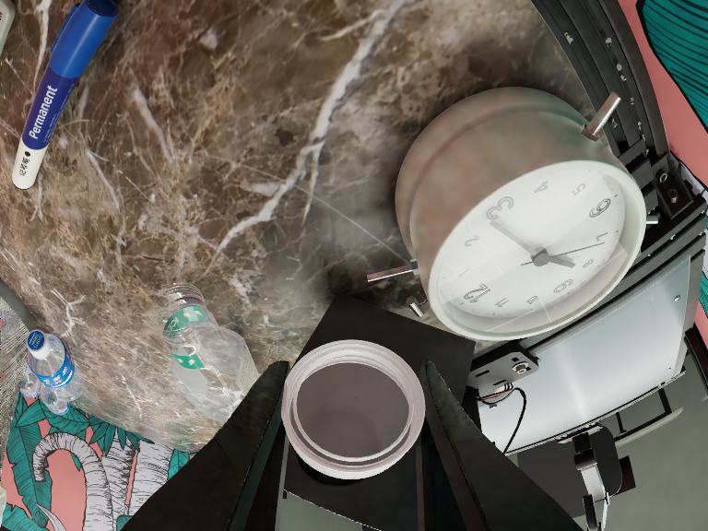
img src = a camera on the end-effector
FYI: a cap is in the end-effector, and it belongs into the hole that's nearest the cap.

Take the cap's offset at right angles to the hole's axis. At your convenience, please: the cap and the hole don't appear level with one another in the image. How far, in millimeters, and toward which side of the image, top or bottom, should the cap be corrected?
Toward the top, 4.3 mm
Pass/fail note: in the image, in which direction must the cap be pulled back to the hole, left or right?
Left
